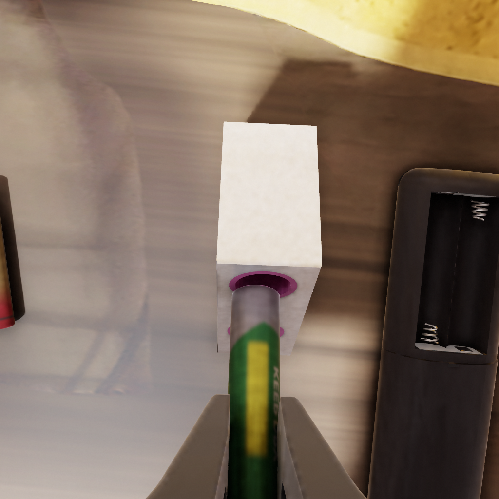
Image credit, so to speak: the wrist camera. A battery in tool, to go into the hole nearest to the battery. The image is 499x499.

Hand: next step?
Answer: Tilt the battery's tail end 2° away from the viewer, pivoting on its leading end. Move the battery 1.5 mm to the right and 2.3 mm toward the viewer. Then push it straight in.
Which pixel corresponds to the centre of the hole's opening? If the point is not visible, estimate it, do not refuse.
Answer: (263, 286)
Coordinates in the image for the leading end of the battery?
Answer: (255, 293)
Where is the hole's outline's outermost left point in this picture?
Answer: (235, 285)
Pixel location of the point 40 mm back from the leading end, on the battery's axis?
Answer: (251, 493)
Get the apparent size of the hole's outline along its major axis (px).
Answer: 56 px
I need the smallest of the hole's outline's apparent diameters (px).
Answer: 23 px
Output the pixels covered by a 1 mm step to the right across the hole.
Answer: 4.7
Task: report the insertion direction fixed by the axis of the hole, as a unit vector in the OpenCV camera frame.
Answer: [0.02, -0.88, 0.47]
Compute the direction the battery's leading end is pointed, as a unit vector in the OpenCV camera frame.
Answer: [0.02, -0.87, 0.50]
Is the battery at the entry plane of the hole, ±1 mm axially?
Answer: yes
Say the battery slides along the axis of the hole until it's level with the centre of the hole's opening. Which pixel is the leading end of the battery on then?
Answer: (255, 290)
